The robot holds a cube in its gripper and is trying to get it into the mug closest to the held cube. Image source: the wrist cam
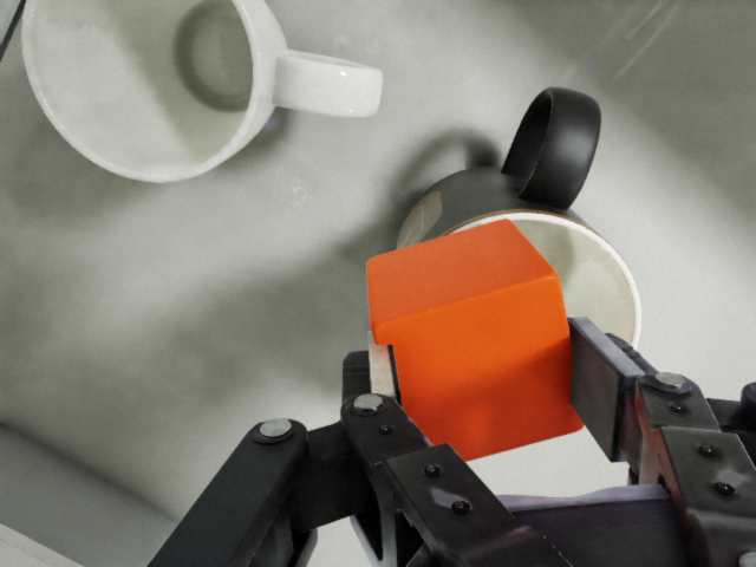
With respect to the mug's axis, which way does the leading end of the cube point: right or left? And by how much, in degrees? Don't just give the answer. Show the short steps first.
Leading end at (453, 303)
30 mm back along its center line: (471, 345)
If it were straight, that would be at (462, 345)
The difference has a component of 8.1 px right
At about 3.43 px/mm, that's 8.1 / 3.43 = 2.4 mm
Its back end leans asin(2.4 / 30) = 5° that way, so its leading end points left
=> Left, 5°
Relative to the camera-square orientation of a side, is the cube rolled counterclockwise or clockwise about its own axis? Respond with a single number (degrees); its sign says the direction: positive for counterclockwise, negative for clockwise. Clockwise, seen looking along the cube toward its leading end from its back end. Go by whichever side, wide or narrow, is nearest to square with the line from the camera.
-7
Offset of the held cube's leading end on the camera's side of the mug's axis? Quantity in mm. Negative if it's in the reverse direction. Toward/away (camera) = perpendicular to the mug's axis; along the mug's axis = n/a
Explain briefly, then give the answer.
Leading end at (453, 303), mug at (513, 333)
Gap along the axis ≈ 8.6 mm
Pushed straight in, it lands at (451, 293)
Its miss has a component of 55.4 px toward the camera
Scale that way ≈ 2.52 px/mm
Offset = 55.4 / 2.52 = 22.0 mm
=> 22.0
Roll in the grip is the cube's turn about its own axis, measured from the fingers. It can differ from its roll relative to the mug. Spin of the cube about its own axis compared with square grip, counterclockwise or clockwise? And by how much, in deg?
Counterclockwise, 13°
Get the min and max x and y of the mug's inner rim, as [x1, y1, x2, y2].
[396, 220, 633, 431]
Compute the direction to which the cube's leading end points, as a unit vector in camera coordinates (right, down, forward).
[-0.05, -0.38, 0.92]
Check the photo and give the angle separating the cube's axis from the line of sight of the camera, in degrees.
26°
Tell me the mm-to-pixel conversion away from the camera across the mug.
2.4
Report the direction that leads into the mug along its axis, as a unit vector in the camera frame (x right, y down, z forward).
[0.04, -0.37, 0.93]
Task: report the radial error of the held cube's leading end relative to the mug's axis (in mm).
27.6 mm
